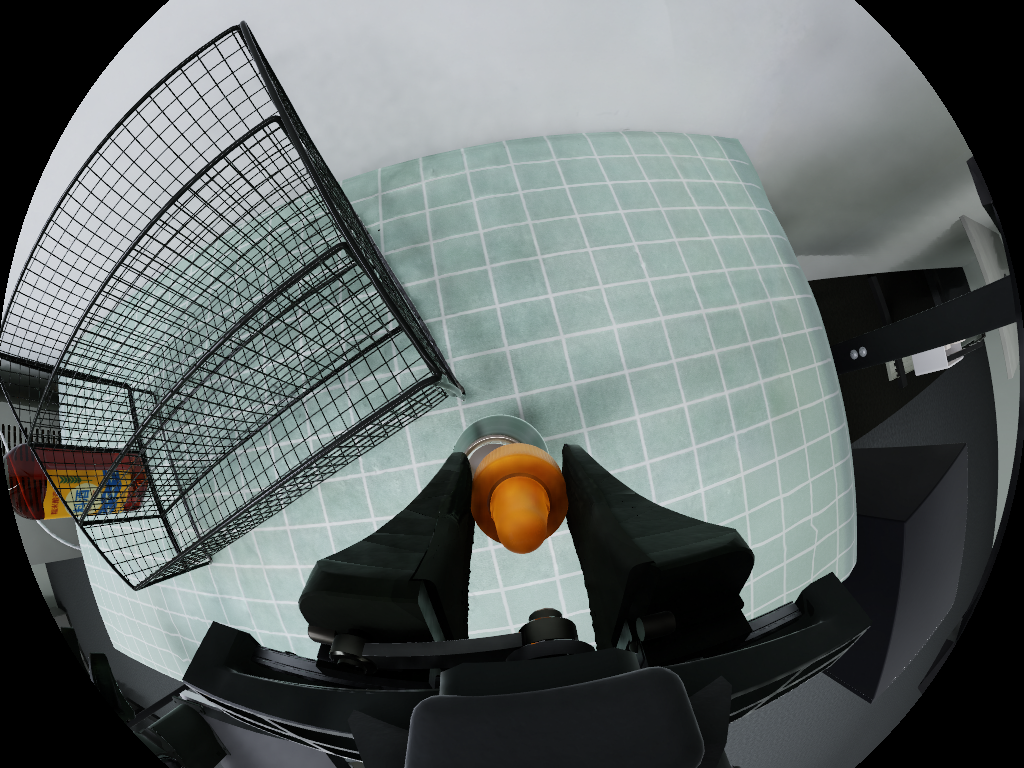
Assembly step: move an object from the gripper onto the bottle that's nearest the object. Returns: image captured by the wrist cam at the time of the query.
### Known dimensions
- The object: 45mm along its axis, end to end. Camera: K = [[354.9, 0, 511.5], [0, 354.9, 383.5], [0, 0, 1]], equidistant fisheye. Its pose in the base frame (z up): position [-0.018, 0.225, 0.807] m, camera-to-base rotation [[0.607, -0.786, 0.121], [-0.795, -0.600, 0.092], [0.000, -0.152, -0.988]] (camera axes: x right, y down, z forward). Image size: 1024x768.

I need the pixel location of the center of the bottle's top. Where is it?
(496, 473)
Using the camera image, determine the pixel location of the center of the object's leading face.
(518, 487)
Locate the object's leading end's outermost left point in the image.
(472, 487)
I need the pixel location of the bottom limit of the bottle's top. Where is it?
(496, 504)
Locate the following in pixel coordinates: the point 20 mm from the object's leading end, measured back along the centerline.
(519, 505)
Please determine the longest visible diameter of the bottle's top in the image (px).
63
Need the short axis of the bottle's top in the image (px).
60
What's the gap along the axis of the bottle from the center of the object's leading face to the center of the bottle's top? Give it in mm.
Hard to tell from nearly end-on: probably 20 to 36 mm. A side view would settle it.
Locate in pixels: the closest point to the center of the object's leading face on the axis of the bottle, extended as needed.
(493, 479)
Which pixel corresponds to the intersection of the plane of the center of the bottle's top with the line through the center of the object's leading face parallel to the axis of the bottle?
(517, 479)
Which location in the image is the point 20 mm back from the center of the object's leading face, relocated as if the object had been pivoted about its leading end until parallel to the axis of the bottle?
(519, 496)
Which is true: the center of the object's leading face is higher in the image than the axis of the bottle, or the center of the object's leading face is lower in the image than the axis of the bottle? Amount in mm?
3 mm lower
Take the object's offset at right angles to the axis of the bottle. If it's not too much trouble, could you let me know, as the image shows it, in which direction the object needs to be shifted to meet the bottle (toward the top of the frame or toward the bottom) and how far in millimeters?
Toward the top of the frame, 3 mm
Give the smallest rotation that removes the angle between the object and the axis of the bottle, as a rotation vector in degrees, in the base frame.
[-5, 6, 0]
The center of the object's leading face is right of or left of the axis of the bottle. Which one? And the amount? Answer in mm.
9 mm right
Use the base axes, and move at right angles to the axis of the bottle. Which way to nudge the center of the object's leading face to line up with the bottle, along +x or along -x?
-x
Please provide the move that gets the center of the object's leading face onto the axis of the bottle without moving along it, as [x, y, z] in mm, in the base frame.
[-3.2, 8.5, 0.0]
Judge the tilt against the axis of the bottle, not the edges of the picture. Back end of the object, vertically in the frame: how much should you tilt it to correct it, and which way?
8°, up
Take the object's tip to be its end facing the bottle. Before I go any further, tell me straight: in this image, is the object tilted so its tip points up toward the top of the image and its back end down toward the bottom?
Yes
